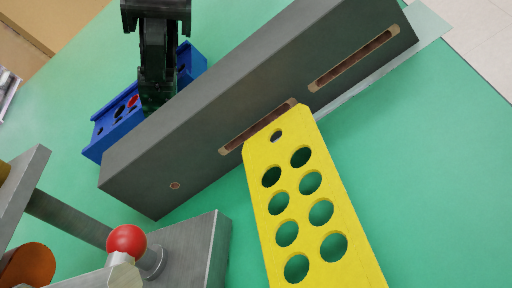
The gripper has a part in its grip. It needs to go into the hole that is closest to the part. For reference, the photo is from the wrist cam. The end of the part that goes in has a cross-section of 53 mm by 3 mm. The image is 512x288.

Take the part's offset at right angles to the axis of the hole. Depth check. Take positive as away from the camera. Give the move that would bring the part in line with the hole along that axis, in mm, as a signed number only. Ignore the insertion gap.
+13.5
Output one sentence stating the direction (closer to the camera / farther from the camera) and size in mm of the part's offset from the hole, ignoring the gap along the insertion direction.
The part is 13.5 mm closer to the camera.
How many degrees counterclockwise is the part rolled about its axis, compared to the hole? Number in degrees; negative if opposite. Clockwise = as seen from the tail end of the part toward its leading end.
0
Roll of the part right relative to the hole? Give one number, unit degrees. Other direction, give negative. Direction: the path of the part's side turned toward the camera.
0
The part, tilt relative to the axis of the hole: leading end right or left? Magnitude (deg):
1° left
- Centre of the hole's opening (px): [256, 127]
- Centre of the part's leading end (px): [271, 123]
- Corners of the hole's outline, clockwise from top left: [223, 147], [286, 101], [291, 107], [228, 151]
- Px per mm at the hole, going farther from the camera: 1.1
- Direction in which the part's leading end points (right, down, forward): [-0.16, -0.63, 0.76]
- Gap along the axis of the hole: 16.4 mm
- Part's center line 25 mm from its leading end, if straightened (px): [279, 148]
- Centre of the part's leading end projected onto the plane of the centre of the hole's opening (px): [267, 108]
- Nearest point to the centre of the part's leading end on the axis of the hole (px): [260, 142]
